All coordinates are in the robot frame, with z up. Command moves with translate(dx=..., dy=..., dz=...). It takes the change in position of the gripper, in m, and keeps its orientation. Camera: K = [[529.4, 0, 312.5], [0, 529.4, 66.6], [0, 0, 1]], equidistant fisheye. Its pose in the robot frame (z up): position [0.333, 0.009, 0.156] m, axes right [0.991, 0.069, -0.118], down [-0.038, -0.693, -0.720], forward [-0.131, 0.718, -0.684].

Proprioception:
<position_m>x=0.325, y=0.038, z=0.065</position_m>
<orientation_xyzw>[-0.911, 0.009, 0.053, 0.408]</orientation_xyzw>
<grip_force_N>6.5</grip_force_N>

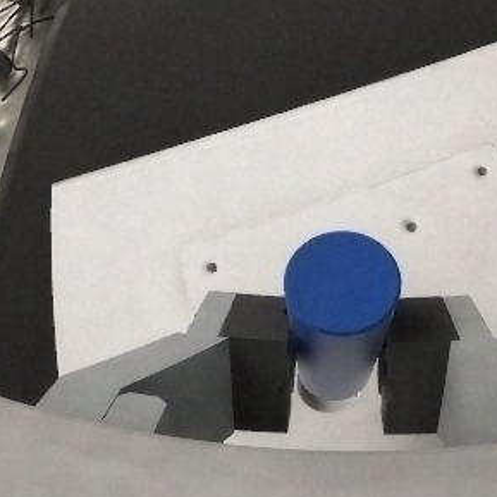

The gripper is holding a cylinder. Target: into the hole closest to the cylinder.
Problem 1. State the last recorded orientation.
[-0.911, 0.009, 0.053, 0.408]
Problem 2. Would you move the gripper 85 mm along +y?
translate(dx=0.000, dy=0.085, dz=0.000)
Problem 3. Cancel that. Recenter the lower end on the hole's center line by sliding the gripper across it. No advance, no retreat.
translate(dx=-0.004, dy=0.002, dz=0.000)
